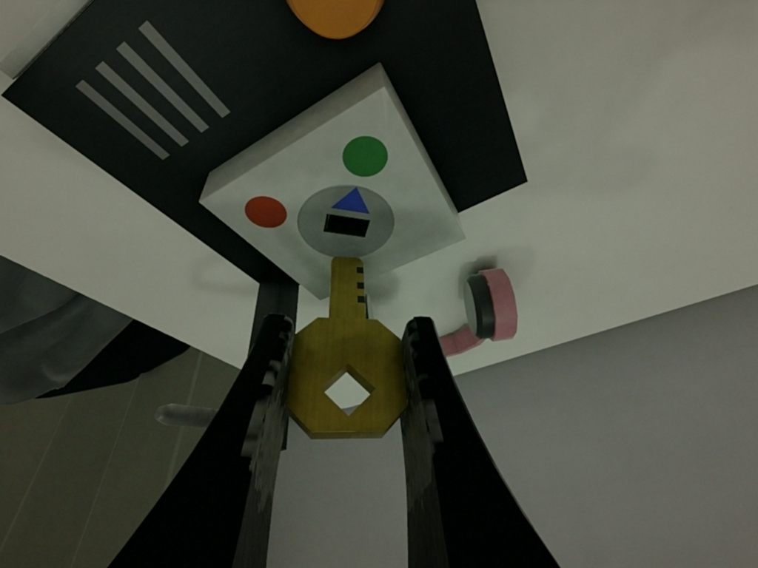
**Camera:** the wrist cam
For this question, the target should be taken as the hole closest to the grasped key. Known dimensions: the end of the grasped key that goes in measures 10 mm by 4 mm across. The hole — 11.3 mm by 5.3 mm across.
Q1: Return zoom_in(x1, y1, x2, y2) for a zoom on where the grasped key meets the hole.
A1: zoom_in(260, 160, 460, 360)
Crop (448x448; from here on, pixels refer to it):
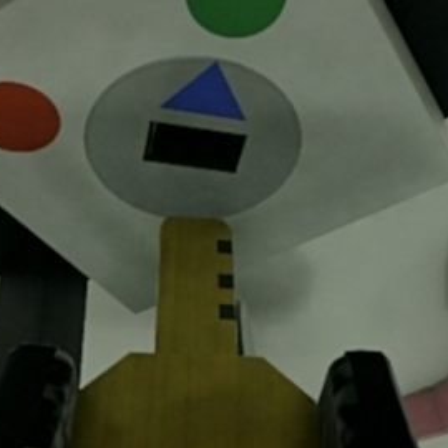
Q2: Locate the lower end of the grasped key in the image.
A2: (194, 221)
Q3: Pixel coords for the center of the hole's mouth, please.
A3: (194, 147)
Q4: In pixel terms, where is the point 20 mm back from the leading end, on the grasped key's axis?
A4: (195, 337)
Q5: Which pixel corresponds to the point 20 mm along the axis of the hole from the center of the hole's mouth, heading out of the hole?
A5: (197, 257)
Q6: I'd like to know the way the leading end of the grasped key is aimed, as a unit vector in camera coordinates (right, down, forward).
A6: [-0.06, -0.77, 0.63]
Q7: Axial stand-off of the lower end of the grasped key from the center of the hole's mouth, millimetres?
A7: 6.5 mm
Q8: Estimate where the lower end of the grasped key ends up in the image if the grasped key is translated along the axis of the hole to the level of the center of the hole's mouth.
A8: (193, 188)
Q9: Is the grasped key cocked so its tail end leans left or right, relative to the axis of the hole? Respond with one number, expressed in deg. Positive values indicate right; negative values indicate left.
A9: -1
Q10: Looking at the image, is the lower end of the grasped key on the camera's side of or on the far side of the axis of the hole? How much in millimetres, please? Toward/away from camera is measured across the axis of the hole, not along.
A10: 7.9 mm to the far side
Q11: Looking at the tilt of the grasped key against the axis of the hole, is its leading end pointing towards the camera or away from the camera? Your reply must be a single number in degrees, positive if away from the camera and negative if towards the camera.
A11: 0
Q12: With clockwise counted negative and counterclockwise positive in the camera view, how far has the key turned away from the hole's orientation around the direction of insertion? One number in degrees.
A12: +6°
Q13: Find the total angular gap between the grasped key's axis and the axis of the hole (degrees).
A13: 1
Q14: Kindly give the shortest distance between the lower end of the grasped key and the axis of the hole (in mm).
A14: 7.9
